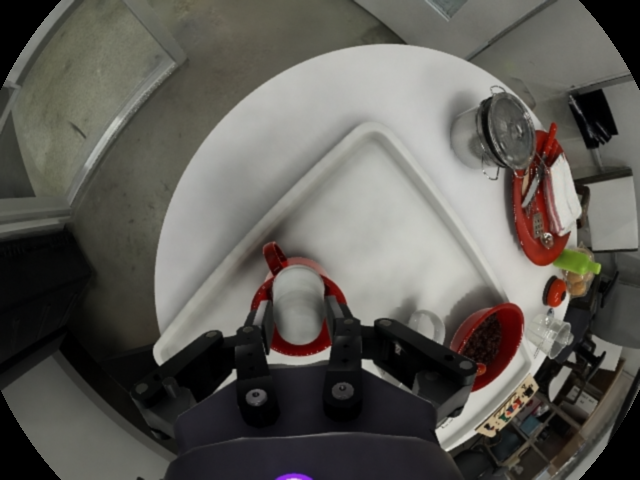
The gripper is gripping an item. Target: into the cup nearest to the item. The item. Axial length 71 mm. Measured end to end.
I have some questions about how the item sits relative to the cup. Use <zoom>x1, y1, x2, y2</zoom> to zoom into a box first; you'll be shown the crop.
<zoom>200, 140, 450, 390</zoom>
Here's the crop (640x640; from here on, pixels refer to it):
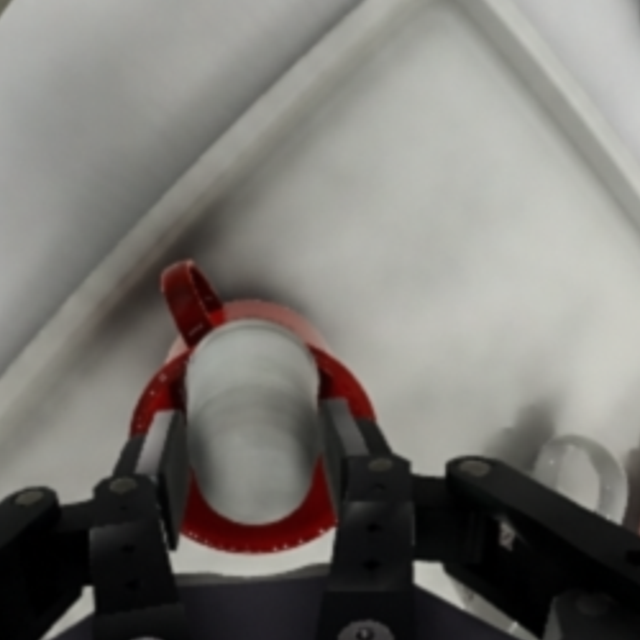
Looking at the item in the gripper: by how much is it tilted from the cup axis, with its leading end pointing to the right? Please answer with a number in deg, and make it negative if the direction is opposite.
0.4
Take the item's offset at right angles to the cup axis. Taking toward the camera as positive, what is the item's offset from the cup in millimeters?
29.6 mm
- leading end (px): (252, 381)
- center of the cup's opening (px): (255, 456)
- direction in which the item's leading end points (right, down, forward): [-0.09, -0.15, 0.98]
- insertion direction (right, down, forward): [-0.10, -0.15, 0.98]
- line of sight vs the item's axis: 20.2°
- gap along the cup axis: 1.8 mm
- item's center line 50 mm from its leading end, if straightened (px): (254, 444)
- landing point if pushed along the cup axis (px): (252, 380)
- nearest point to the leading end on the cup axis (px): (255, 458)
